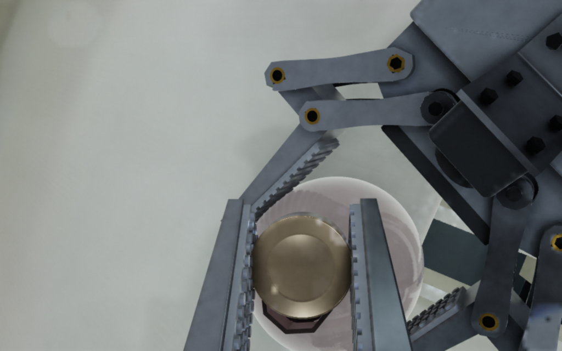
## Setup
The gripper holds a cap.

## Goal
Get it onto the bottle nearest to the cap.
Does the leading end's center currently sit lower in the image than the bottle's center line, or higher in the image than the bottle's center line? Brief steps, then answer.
Leading end at (303, 259), bottle at (296, 297)
Gap along the axis ≈ 2.6 mm
Pushed straight on, it lands at (305, 258)
Its miss has a component of 39.5 px toward the top of the picture
Scale that way ≈ 3.23 px/mm
Offset = 39.5 / 3.23 = 12.2 mm
So: higher
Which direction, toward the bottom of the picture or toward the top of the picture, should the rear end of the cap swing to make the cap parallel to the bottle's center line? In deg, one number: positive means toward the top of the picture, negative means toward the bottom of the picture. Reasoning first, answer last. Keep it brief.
Leading end at (303, 259)
10 mm back along its center line: (301, 264)
If it were straight, that would be at (296, 263)
The difference has a component of 1.2 px toward the bottom of the picture
At about 3.5 px/mm, that's 1.2 / 3.5 = 0.3 mm
Its rear end leans asin(0.3 / 10) = 2° that way, so its leading end points toward the top of the picture
So: +2
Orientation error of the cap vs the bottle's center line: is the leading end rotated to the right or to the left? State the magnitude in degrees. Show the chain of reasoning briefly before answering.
Leading end at (303, 259)
10 mm back along its center line: (301, 264)
If it were straight, that would be at (296, 263)
The difference has a component of 5.5 px to the right
At about 3.41 px/mm, that's 5.5 / 3.41 = 1.6 mm
Its rear end leans asin(1.6 / 10) = 9° that way, so its leading end points to the left
So: left, 9 deg
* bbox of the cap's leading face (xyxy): [256, 211, 351, 306]
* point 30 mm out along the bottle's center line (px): (270, 320)
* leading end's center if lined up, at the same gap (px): (294, 298)
